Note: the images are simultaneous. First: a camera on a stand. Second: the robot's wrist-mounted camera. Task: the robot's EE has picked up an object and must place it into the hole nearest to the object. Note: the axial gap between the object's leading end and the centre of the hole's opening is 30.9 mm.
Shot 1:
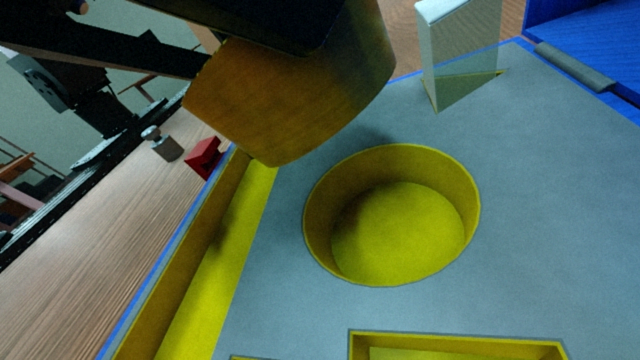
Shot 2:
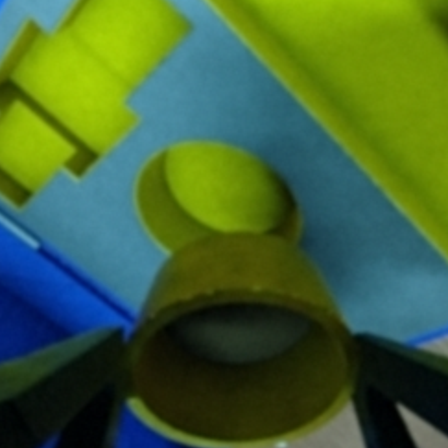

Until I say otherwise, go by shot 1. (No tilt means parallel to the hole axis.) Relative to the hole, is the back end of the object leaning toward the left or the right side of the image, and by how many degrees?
Toward the left side, 13 degrees
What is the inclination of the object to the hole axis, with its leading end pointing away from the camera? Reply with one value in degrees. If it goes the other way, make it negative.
-11
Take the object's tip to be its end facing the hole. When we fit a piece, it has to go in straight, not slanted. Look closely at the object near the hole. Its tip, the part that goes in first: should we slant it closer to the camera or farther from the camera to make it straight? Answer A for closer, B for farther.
B
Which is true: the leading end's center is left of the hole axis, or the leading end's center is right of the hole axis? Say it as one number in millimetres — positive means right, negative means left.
-5.1
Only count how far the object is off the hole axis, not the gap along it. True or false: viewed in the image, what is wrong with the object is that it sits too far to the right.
False
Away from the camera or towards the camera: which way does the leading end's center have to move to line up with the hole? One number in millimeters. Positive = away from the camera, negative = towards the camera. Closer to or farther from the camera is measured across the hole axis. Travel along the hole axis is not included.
-15.1
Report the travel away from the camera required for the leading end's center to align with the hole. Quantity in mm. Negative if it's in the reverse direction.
-15.1
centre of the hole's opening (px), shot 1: [377, 198]
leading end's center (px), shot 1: [323, 112]
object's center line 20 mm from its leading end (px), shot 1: [280, 55]
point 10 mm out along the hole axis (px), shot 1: [369, 179]
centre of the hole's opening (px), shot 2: [215, 217]
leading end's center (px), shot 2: [238, 301]
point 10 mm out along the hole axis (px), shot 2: [206, 236]
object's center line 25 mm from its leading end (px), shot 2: [240, 376]
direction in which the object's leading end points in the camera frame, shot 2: [-0.04, -0.50, 0.86]
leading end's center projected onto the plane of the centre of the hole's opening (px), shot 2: [260, 230]
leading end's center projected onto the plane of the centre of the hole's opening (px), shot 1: [353, 176]
